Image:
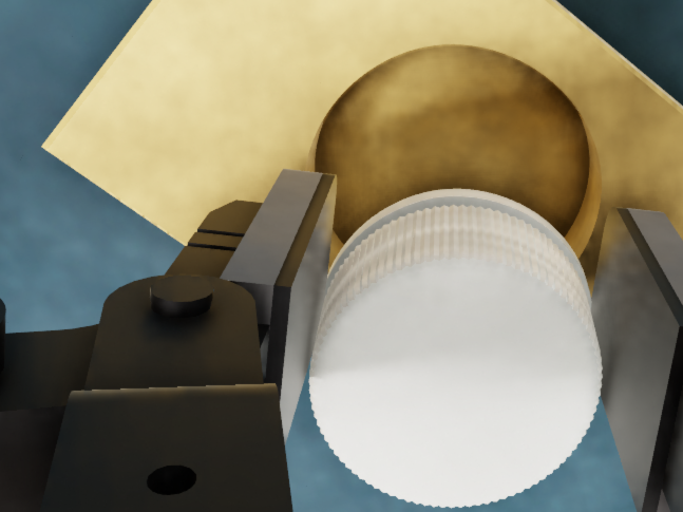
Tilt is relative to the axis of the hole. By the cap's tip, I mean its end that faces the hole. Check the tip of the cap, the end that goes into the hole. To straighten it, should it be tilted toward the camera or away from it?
Away from it
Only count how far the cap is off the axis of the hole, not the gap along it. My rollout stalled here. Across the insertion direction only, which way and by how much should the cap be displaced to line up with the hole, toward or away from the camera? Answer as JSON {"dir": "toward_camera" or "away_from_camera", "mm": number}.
{"dir": "toward_camera", "mm": 17.5}
